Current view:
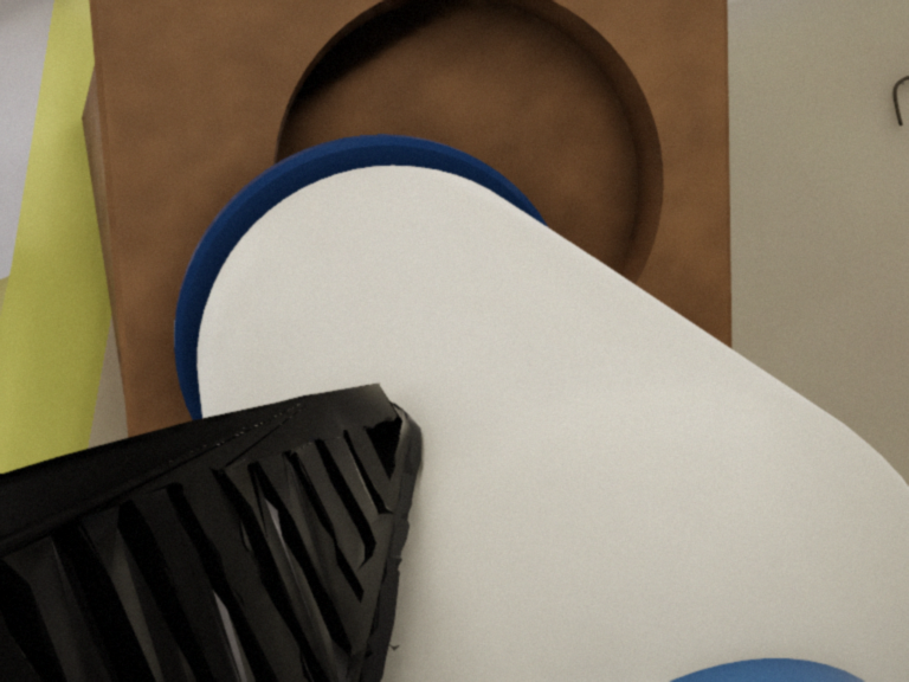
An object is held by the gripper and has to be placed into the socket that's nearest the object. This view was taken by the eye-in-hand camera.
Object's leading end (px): (378, 333)
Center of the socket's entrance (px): (473, 185)
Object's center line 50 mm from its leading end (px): (472, 487)
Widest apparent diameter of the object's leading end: 398 px
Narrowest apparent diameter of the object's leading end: 368 px
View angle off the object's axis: 22°
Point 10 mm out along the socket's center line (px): (483, 184)
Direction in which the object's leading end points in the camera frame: [-0.26, -0.32, 0.91]

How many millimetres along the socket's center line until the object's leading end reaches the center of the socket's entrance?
Can't tell exactly from nearly end-on: probably 8 to 25 mm. A side view would help.
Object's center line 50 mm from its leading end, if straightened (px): (413, 391)
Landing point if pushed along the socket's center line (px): (373, 324)

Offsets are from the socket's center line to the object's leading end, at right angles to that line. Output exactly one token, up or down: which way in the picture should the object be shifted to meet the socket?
up

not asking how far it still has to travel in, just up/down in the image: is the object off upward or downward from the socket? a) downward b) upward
a

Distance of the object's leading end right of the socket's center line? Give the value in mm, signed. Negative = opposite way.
-15.8

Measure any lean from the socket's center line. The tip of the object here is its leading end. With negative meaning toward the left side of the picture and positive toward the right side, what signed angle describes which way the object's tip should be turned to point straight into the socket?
+7°

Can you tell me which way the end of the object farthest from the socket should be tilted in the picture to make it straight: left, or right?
Left

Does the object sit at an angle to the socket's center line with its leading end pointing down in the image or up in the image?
Up

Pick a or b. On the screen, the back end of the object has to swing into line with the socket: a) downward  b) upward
b
